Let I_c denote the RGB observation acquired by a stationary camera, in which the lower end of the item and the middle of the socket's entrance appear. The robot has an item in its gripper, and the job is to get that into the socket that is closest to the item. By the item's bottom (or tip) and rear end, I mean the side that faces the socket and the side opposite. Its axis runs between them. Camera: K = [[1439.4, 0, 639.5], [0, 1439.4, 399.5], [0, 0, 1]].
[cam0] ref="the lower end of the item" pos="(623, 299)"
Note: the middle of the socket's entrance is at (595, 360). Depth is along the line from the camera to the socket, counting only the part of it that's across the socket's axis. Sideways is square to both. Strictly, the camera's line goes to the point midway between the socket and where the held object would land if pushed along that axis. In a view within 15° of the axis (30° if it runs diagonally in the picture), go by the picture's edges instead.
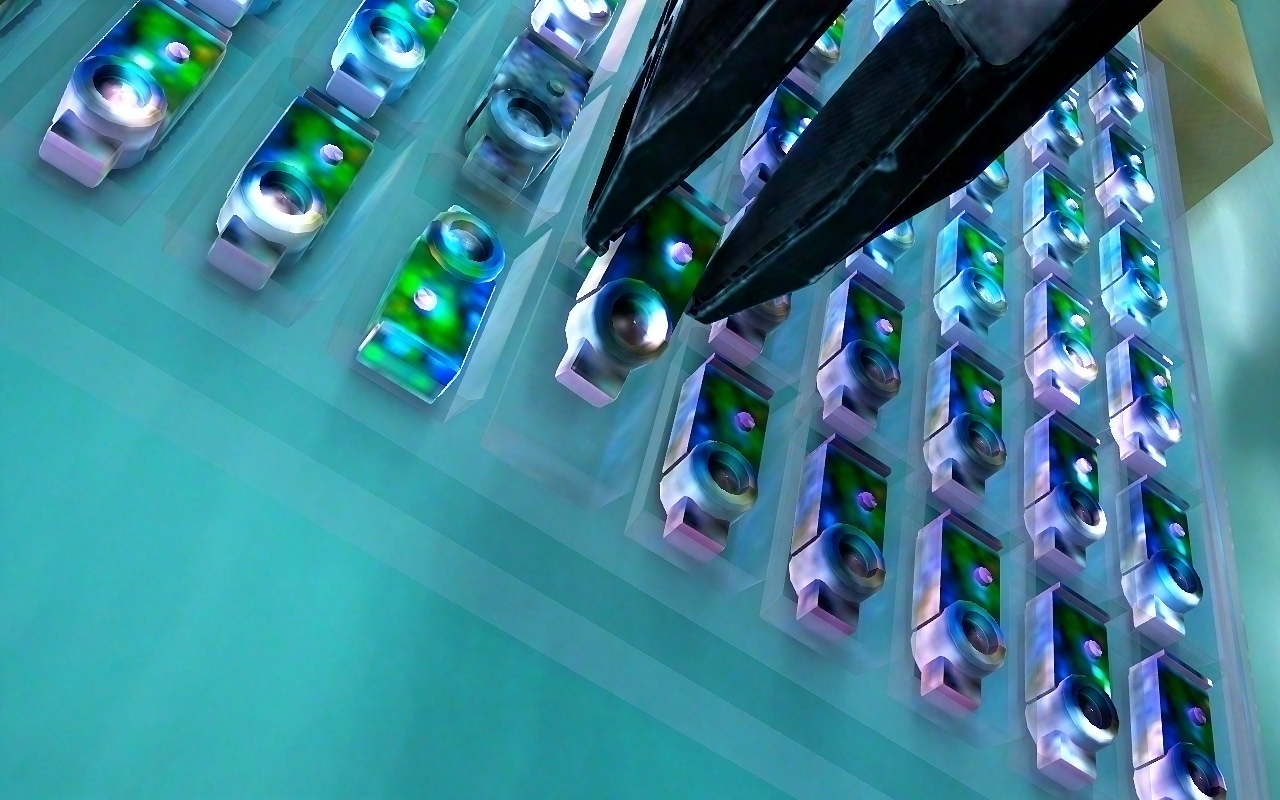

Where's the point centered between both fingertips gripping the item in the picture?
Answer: (638, 287)
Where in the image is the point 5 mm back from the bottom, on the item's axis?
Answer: (641, 289)
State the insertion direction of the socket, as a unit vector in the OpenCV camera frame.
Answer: [-0.55, 0.54, 0.64]
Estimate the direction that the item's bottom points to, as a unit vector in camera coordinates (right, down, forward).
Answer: [-0.48, 0.22, 0.85]
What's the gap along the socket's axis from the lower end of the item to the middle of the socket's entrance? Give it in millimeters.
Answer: 10.4 mm
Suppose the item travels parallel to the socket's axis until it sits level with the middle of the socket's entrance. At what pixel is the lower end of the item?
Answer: (584, 342)
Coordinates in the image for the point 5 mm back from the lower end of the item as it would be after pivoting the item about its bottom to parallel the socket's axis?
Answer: (643, 278)
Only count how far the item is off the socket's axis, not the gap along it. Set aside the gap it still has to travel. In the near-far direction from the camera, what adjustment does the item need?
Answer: Move it nearer the camera.
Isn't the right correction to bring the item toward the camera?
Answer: Yes
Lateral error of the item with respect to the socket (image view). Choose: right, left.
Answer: Left
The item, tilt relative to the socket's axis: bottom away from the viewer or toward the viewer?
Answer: Away
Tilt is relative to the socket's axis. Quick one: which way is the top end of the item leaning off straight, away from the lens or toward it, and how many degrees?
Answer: Toward the lens, 21°
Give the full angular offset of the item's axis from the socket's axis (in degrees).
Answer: 22 degrees
